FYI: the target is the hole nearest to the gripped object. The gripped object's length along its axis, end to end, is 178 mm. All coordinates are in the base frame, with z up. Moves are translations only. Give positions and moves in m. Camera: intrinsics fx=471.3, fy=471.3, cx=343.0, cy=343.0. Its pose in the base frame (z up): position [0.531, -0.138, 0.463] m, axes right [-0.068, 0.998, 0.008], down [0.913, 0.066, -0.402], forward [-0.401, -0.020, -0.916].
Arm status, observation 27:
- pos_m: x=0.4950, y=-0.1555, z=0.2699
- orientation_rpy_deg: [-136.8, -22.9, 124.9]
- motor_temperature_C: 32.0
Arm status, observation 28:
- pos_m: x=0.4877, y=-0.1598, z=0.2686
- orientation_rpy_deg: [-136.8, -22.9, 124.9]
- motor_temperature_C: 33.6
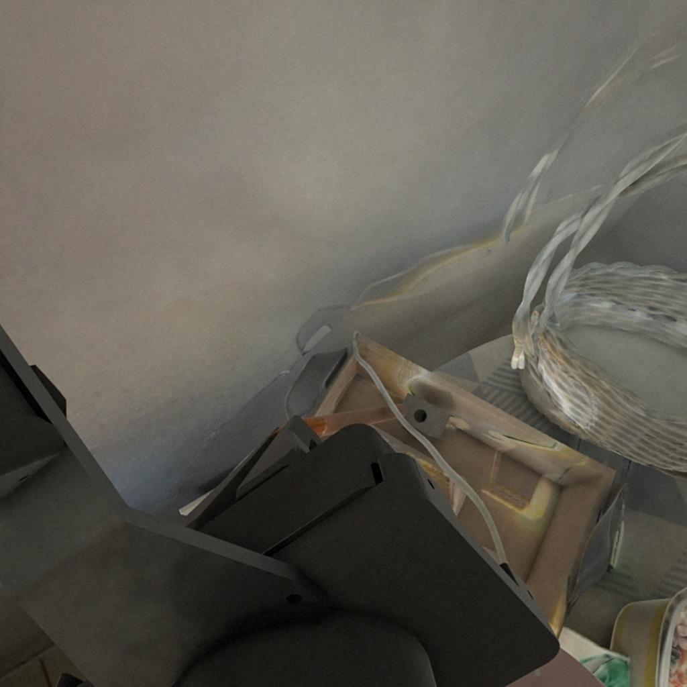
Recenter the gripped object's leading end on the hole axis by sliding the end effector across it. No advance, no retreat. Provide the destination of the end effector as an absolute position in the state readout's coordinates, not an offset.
x=0.4882, y=-0.1568, z=0.2702
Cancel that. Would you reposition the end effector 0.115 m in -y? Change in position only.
x=0.0000, y=-0.1150, z=0.0000
